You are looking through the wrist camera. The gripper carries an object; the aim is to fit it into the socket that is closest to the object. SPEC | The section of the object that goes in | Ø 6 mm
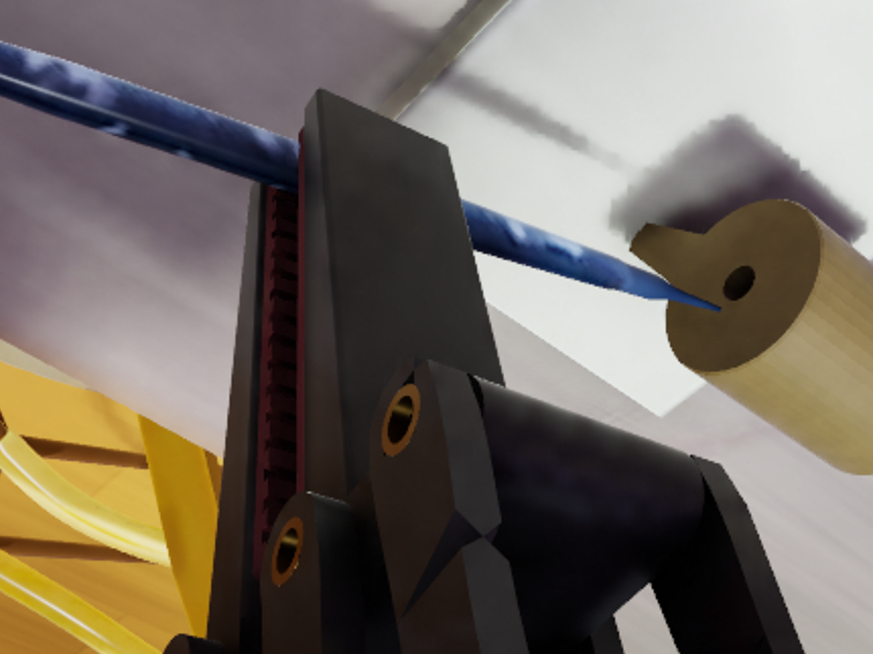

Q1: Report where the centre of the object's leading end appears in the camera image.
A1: (719, 309)
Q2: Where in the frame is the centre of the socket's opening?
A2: (739, 283)
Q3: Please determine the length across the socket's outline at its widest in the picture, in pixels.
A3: 40 px
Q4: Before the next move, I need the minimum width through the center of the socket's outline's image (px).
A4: 25 px
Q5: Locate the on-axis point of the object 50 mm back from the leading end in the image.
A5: (506, 238)
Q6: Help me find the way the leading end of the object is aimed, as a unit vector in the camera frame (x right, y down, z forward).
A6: [0.80, 0.30, 0.52]
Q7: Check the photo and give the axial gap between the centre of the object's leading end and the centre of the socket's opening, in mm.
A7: 2 mm
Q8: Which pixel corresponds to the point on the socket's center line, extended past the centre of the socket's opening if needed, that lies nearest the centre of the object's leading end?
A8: (731, 277)
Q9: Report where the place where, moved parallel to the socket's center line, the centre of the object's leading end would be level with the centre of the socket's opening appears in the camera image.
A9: (727, 315)
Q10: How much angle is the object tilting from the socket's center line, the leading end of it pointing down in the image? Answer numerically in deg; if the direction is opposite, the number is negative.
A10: -13
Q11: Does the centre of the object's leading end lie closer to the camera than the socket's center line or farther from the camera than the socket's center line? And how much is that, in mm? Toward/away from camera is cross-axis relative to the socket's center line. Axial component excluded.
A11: Closer, 3 mm
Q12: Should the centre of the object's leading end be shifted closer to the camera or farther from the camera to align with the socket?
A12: Farther
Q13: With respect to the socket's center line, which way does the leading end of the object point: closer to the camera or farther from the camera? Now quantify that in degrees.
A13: Farther, 7°
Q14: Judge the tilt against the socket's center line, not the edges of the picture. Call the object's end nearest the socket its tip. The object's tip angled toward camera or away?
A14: away
